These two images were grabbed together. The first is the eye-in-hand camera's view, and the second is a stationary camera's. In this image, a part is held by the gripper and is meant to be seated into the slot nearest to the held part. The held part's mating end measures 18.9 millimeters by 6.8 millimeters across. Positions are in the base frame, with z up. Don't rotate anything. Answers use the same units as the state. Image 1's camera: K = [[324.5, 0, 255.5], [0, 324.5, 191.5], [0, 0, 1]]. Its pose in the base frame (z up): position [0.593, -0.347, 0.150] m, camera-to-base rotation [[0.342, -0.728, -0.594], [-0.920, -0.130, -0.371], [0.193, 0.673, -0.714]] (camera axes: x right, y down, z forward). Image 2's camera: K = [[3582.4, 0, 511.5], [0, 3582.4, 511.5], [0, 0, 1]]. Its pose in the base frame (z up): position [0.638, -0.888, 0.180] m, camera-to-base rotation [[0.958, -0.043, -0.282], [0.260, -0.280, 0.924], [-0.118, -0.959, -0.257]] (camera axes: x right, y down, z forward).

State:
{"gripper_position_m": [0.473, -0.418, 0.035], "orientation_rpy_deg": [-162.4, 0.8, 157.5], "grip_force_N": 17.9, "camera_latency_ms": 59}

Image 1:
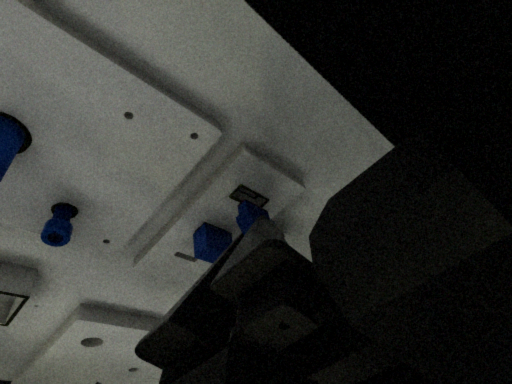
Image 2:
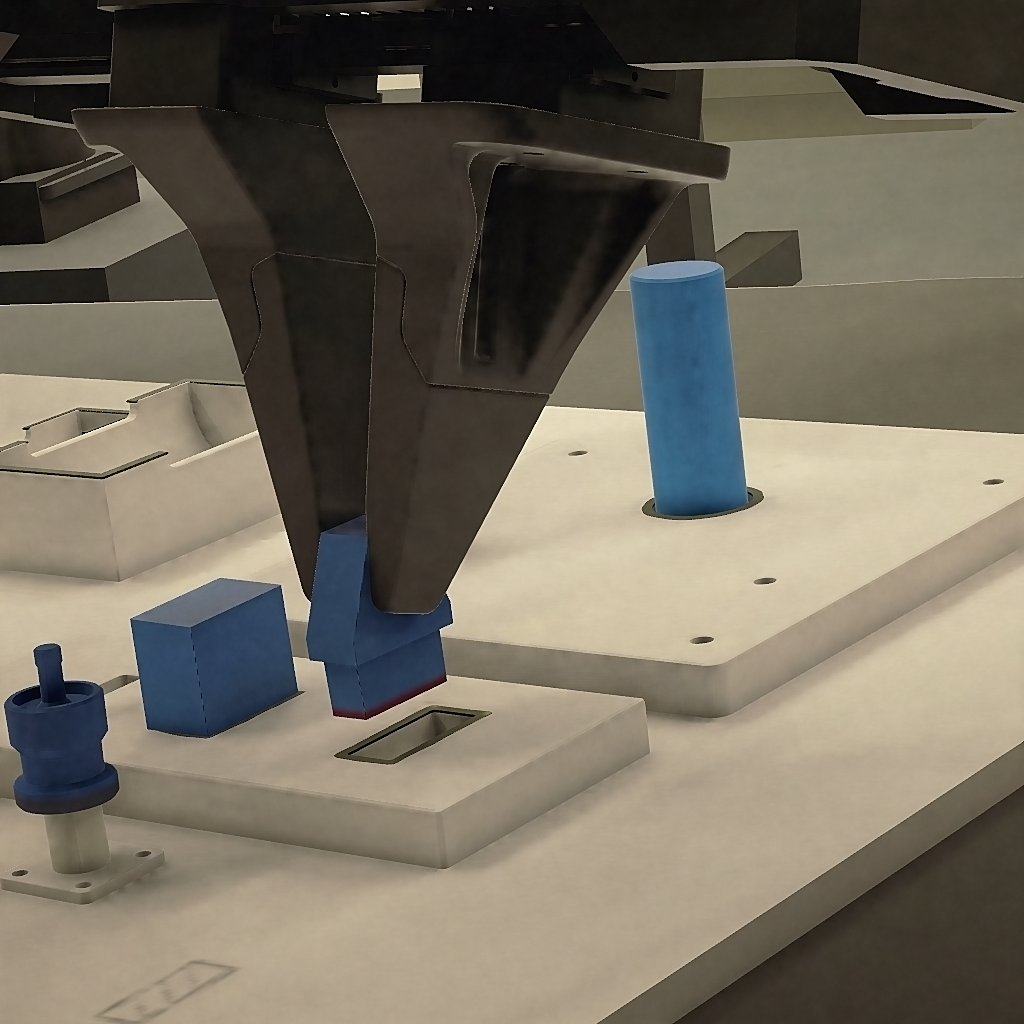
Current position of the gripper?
[0.473, -0.418, 0.035]

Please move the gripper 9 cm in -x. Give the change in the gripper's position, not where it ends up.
[-0.090, 0.000, 0.000]
